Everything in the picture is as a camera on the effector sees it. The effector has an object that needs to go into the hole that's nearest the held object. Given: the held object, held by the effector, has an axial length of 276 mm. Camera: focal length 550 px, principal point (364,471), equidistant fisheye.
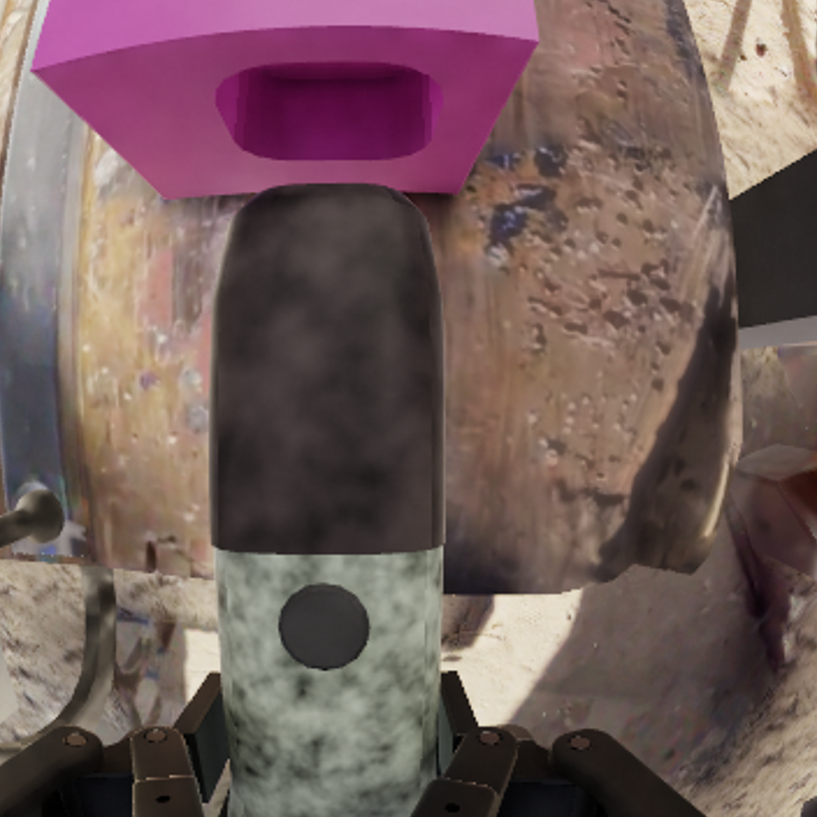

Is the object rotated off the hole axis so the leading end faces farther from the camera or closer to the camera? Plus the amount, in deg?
7 deg farther
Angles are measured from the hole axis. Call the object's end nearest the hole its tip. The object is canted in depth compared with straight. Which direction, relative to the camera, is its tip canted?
Away from the camera
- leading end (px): (330,218)
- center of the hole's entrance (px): (330,118)
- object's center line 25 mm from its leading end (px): (329,303)
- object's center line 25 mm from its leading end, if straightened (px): (328,305)
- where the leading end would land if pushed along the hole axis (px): (332,117)
